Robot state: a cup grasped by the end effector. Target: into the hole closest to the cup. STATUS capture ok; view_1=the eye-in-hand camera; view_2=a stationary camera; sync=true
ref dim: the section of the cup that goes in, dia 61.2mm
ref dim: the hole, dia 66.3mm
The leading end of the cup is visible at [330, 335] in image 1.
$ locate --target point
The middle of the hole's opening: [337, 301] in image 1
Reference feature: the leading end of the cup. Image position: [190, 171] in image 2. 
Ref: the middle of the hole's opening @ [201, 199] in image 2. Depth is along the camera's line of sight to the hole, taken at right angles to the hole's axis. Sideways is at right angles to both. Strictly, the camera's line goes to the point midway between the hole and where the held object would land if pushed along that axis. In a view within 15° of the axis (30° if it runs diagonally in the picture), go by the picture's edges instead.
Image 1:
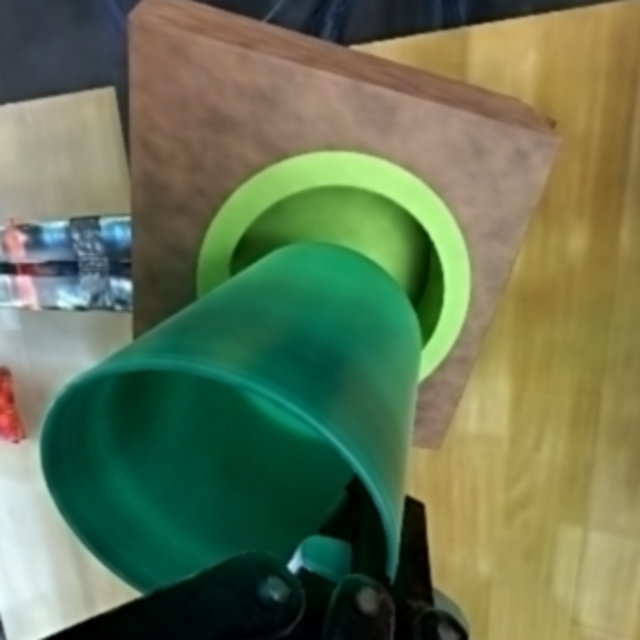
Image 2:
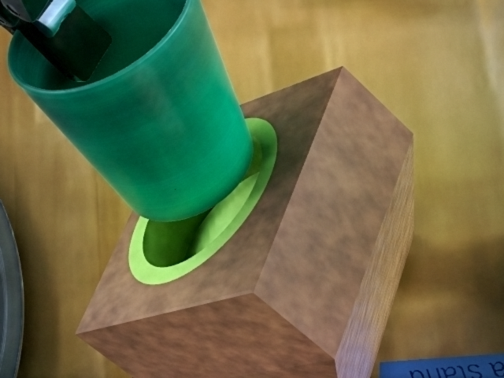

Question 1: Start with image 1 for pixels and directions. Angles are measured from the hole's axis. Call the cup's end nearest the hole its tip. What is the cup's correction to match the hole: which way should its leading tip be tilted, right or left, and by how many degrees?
Left, 20 degrees
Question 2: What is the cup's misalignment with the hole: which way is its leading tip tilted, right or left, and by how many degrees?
Right, 20 degrees
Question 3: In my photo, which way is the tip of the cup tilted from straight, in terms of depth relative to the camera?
Away from the camera
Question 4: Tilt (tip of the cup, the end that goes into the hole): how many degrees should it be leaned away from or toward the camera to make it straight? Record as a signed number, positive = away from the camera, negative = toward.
-4°
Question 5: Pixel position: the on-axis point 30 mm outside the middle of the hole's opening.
[347, 353]
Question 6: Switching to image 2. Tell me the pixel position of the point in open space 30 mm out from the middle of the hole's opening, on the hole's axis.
[148, 155]
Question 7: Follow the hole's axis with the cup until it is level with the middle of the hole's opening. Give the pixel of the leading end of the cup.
[209, 187]
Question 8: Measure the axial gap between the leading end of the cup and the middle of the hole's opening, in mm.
10.8
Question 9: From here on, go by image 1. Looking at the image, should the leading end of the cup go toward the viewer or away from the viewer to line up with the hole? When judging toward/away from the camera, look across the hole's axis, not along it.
toward
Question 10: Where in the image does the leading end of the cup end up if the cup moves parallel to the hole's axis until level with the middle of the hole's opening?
[327, 317]
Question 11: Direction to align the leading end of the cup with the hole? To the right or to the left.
right
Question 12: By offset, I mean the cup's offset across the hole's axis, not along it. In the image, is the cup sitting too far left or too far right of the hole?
Left
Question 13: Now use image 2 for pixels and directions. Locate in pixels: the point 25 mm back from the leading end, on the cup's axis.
[164, 128]
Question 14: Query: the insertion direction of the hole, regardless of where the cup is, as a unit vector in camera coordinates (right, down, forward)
[0.67, 0.58, 0.45]
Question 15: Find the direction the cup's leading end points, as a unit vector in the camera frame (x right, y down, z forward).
[0.38, 0.66, 0.65]
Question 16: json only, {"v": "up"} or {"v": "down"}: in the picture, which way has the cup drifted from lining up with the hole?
{"v": "up"}
